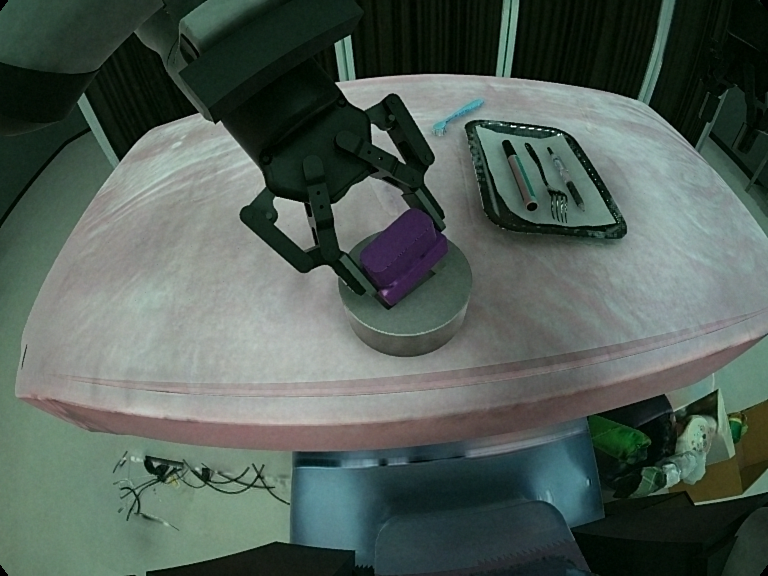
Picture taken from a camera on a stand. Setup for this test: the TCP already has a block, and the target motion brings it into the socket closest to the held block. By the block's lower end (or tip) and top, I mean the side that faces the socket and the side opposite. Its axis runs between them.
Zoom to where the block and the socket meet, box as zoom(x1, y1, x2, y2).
zoom(320, 180, 500, 360)
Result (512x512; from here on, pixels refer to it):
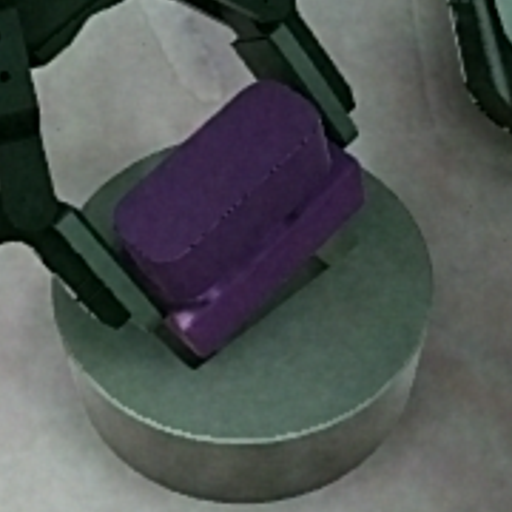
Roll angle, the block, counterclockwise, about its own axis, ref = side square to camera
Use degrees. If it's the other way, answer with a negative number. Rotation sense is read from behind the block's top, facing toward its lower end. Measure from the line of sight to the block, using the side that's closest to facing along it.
25
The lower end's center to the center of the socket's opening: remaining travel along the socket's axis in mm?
11.6 mm
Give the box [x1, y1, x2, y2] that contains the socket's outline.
[117, 180, 362, 372]
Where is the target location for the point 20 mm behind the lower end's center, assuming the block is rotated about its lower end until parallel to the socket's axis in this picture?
(248, 196)
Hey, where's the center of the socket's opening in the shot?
(242, 268)
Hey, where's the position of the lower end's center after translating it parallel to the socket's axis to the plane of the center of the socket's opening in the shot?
(249, 271)
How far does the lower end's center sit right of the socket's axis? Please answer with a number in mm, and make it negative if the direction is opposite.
2.1
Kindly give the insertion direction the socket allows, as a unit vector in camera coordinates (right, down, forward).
[0.07, 0.57, 0.82]
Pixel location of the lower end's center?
(249, 245)
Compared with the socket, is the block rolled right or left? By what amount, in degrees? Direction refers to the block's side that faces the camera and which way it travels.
0°
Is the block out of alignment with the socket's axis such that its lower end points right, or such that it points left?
Right
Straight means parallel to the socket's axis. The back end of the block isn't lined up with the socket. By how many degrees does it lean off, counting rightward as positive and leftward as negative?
-11°
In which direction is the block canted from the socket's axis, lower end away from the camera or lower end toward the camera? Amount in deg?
Away, 7°
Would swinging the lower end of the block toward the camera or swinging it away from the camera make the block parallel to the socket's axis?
Toward
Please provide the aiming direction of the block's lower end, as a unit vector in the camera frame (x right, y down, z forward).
[0.27, 0.44, 0.86]
